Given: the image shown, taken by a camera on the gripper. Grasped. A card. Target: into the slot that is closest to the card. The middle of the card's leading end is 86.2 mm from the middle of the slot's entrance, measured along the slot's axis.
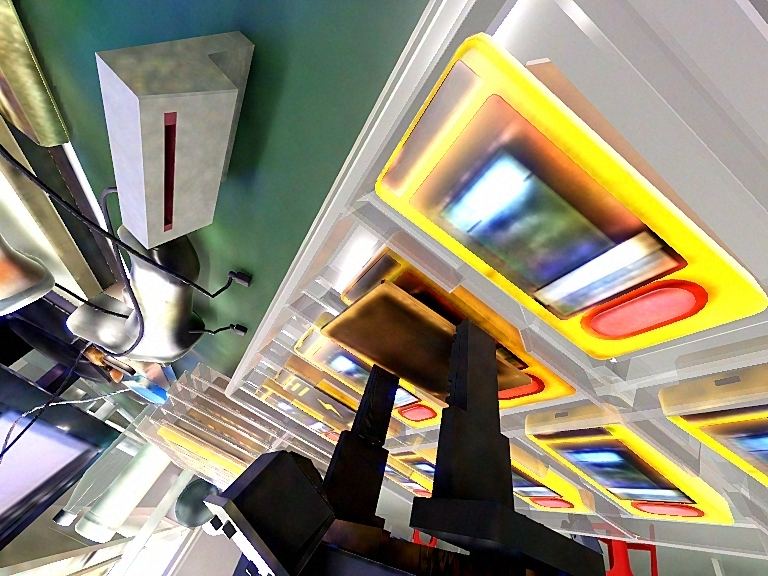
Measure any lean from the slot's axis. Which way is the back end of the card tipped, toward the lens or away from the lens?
Away from the lens
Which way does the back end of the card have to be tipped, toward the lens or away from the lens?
Toward the lens
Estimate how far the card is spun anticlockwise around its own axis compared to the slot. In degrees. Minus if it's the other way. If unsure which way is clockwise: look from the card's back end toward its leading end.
-2
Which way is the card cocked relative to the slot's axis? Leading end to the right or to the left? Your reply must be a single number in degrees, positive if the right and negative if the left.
-16
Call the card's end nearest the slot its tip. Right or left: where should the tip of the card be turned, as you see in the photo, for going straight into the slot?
right
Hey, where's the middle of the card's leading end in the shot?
(346, 309)
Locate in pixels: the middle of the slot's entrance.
(169, 183)
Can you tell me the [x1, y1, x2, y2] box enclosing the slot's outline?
[164, 124, 175, 225]
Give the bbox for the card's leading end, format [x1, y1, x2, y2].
[318, 277, 384, 332]
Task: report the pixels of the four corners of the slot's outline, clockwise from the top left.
(165, 125), (175, 124), (171, 223), (164, 225)
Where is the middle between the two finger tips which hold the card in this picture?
(425, 353)
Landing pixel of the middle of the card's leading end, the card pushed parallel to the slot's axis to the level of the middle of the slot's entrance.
(202, 155)
